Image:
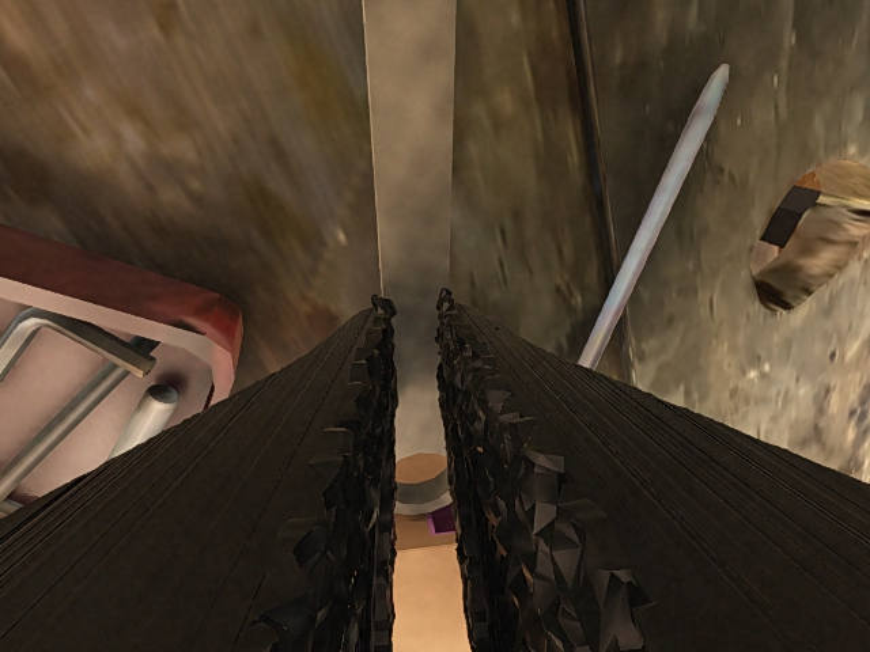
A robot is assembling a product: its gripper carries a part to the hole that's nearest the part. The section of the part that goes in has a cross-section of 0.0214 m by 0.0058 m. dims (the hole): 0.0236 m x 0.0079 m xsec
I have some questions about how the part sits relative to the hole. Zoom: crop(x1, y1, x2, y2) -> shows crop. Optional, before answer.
crop(170, 180, 640, 650)
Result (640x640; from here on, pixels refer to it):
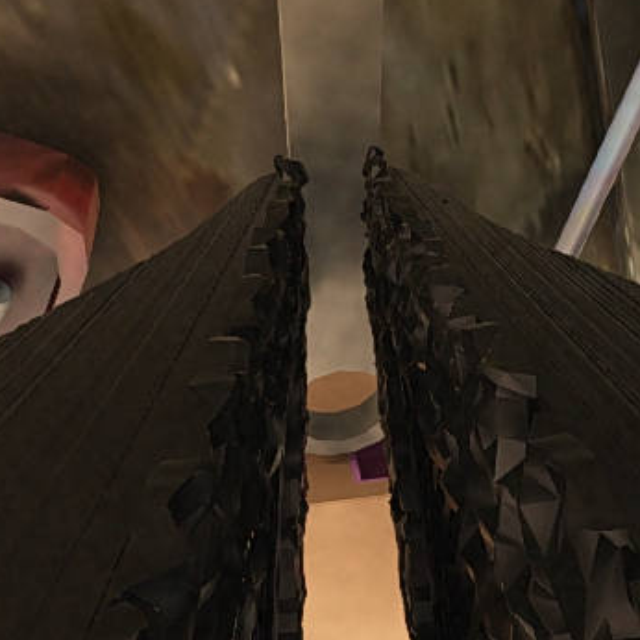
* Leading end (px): (338, 438)
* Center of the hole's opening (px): (426, 452)
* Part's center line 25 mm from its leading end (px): (336, 323)
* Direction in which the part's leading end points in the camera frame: [-0.01, 0.85, 0.52]
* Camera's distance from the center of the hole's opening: 11.7 cm
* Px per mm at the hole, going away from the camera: 4.7
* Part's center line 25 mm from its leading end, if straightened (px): (346, 314)
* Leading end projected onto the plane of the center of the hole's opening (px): (337, 450)

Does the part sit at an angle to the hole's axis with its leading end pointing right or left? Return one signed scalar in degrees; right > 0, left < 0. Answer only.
3

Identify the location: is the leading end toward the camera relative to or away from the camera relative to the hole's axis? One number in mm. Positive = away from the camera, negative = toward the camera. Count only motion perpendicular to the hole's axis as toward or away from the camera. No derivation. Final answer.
-2

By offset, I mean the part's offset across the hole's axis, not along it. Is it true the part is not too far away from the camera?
Yes

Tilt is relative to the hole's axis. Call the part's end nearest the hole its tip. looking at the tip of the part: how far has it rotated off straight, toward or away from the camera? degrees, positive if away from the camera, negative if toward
+5°

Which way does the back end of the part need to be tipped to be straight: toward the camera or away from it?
The back end needs to be tipped away from the camera.

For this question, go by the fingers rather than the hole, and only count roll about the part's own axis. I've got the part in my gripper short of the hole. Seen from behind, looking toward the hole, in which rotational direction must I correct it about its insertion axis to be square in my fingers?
Clockwise

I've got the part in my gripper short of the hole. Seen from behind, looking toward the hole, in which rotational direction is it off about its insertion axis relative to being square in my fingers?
Counter-clockwise
